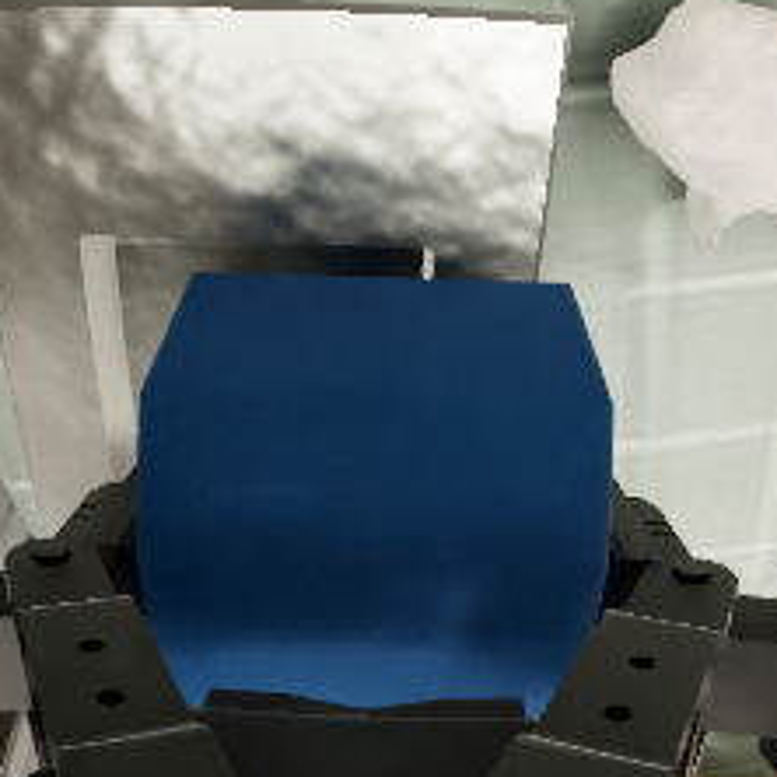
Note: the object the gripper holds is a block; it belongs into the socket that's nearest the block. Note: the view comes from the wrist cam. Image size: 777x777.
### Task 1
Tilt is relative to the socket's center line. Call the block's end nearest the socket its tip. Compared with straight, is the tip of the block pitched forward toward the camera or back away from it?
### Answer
The tip is pitched back away from the camera.
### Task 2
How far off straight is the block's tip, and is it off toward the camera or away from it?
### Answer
4°, away from the camera
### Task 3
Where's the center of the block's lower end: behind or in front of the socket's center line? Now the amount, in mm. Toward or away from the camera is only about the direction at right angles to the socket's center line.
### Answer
In front, 6.6 mm
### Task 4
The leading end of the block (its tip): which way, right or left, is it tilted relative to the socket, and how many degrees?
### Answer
Right, 2°
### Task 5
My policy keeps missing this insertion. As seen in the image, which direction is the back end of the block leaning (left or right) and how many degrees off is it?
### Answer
Left, 2 degrees
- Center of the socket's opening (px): [256, 387]
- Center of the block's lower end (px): [377, 435]
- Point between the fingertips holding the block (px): [373, 522]
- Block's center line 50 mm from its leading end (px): [369, 646]
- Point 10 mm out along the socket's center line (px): [251, 418]
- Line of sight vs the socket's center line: 38°
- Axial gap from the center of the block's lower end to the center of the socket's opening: 19.4 mm
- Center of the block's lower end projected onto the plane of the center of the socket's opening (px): [377, 372]
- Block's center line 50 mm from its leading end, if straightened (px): [377, 661]
